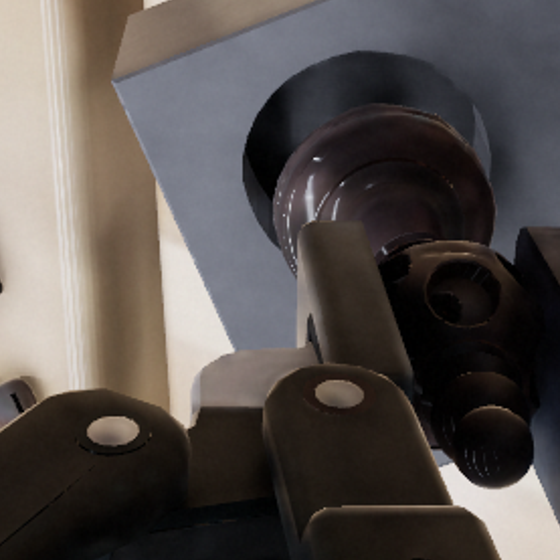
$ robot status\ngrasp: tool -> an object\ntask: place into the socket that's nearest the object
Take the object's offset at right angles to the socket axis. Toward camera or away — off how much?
3.4 mm away from the camera.

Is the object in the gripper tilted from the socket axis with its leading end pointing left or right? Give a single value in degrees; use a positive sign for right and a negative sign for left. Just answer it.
-5.9

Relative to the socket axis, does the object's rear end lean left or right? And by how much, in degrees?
right, 5.9°

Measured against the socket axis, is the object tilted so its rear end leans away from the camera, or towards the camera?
towards

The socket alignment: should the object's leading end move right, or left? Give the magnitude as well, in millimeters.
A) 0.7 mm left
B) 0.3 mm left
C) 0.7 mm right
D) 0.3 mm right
A

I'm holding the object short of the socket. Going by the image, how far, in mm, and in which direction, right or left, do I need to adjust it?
0.7 mm, left
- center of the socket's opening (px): (366, 168)
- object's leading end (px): (378, 203)
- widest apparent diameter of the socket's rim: 249 px
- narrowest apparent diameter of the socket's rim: 227 px
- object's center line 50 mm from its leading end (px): (464, 368)
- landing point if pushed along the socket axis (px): (375, 190)
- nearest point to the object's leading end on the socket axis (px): (368, 181)
